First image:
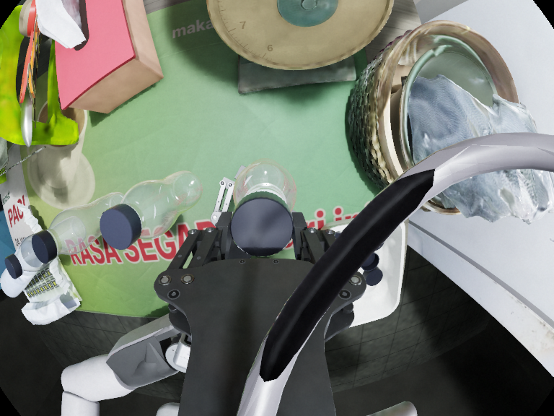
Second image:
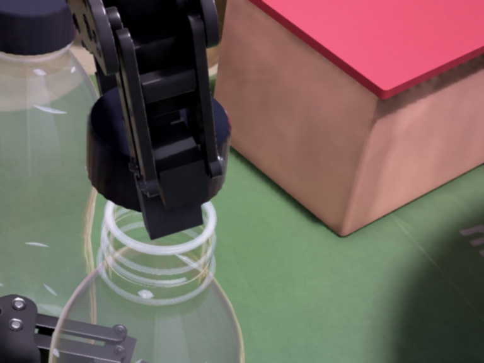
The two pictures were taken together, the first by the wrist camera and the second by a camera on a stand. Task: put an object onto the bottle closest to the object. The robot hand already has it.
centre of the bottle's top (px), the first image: (264,211)
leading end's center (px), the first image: (262,219)
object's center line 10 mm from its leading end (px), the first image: (261,224)
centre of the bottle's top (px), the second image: (160,211)
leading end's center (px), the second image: (157,168)
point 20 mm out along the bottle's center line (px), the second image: (165,159)
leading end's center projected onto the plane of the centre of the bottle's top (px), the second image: (153,208)
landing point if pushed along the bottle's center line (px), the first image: (262,213)
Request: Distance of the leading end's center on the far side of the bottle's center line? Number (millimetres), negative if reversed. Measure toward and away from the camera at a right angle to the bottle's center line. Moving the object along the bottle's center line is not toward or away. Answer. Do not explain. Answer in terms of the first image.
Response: 1.8
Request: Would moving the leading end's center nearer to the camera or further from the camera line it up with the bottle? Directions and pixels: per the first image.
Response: nearer
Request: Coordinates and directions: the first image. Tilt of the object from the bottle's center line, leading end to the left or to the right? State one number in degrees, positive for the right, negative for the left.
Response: 0
